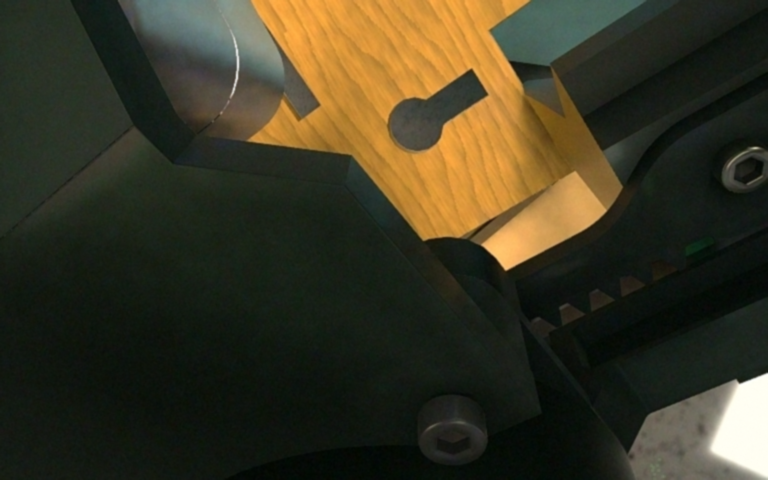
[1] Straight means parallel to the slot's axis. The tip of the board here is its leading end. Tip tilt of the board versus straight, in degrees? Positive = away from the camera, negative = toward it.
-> +2°
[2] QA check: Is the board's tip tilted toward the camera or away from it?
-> The tip is tilted 2° away from the camera.
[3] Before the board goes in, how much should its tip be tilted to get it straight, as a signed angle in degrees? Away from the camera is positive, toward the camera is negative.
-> -2°
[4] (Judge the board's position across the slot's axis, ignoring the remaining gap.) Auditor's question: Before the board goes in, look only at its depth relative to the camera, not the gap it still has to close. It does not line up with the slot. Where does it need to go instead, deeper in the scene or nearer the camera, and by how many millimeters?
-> Deeper in the scene, 32 mm
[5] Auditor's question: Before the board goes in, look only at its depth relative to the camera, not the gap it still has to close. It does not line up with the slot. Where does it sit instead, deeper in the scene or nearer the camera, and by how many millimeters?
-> Nearer the camera, 32 mm
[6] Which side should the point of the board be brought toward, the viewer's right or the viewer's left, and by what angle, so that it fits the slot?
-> The viewer's right, 8°
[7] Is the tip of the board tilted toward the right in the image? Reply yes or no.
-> no
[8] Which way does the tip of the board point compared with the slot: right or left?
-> Left
